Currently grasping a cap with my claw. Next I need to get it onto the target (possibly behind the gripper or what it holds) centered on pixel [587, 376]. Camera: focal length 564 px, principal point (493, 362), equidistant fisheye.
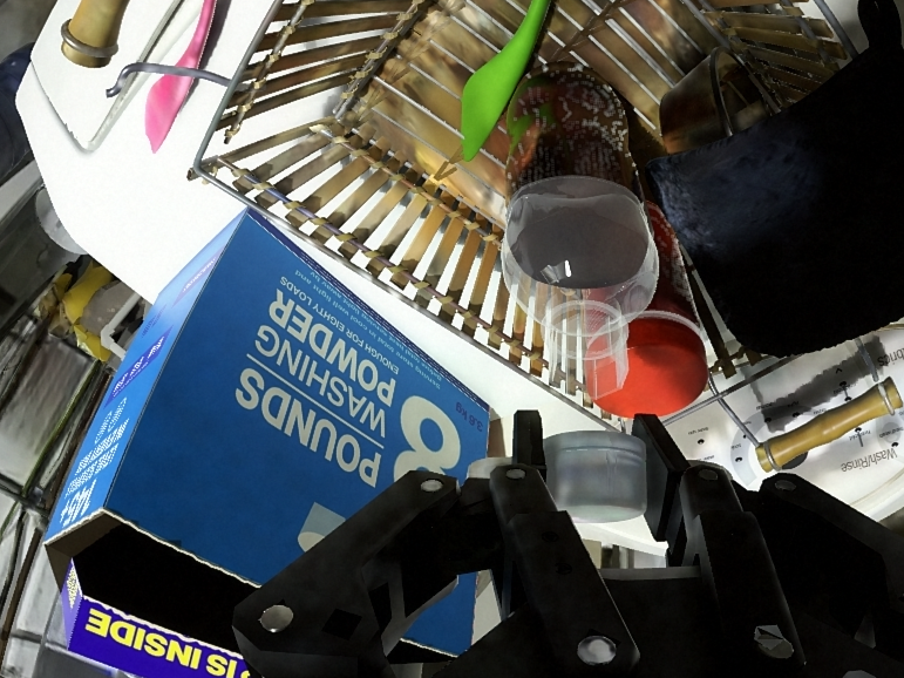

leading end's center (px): (590, 447)
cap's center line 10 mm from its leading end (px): (591, 482)
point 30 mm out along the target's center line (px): (589, 456)
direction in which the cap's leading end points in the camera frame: [0.05, -0.90, 0.43]
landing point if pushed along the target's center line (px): (588, 361)
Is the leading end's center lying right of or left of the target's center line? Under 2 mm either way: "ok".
ok
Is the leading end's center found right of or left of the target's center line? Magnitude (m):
0.0004 m right
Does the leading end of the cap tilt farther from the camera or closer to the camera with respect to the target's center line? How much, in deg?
14° closer
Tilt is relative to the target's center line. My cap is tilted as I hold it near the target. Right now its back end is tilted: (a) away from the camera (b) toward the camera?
a
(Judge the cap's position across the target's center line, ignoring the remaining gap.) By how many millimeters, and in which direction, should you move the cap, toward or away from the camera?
7.1 mm away from the camera
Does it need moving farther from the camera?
Yes.
